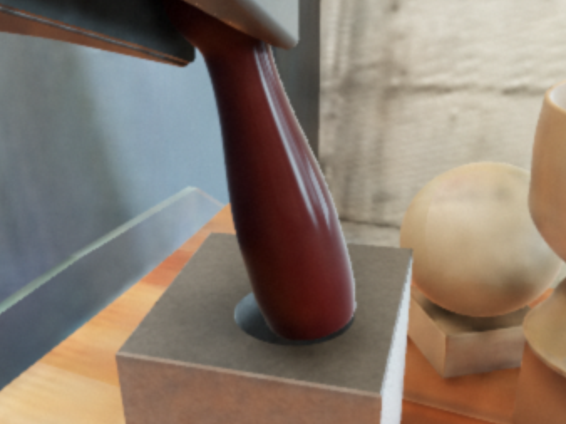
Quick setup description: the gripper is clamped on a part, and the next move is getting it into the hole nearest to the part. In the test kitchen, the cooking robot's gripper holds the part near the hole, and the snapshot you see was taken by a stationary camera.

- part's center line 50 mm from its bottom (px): x=241, y=67
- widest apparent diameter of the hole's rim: 120 px
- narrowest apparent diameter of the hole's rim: 62 px

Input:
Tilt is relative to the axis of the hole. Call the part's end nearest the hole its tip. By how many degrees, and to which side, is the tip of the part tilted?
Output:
13° to the right

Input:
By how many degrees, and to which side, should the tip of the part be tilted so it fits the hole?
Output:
13° to the left
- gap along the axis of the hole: 3.6 mm
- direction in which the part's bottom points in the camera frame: [0.32, 0.85, 0.42]
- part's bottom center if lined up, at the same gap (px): x=293, y=297
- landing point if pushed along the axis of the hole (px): x=311, y=331
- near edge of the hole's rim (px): x=293, y=345
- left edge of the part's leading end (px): x=268, y=324
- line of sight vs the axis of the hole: 58°

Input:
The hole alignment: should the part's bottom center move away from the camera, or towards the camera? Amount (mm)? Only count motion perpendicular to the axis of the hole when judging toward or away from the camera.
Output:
away, 7.2 mm
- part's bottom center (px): x=311, y=316
